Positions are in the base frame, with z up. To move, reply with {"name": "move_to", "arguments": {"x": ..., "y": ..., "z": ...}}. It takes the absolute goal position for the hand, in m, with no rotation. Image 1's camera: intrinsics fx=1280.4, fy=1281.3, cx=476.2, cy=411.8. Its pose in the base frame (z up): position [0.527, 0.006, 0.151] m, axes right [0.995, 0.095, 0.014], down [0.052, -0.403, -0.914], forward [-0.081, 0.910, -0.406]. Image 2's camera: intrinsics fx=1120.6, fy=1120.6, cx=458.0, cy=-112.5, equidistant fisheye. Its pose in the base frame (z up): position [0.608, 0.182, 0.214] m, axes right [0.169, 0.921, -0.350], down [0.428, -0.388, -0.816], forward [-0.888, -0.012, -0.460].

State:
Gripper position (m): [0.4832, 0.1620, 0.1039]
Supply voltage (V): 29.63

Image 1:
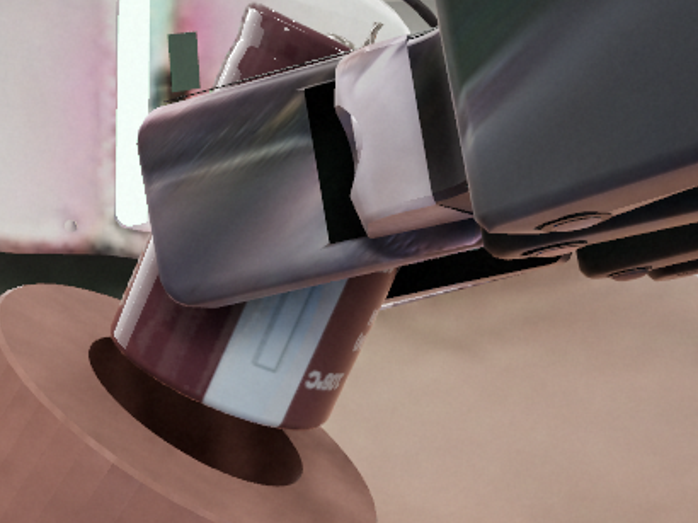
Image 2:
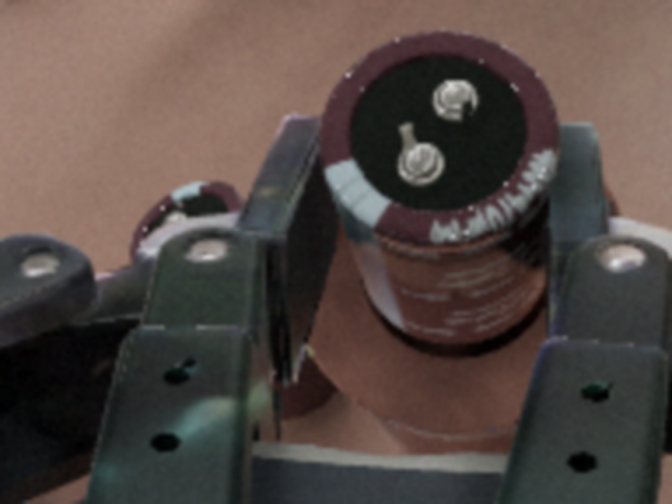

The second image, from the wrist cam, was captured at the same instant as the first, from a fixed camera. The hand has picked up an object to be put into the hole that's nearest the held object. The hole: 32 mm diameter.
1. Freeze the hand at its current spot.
{"name": "move_to", "arguments": {"x": 0.4832, "y": 0.1620, "z": 0.1039}}
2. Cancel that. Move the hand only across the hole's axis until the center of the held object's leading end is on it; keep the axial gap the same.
{"name": "move_to", "arguments": {"x": 0.4833, "y": 0.1620, "z": 0.1038}}
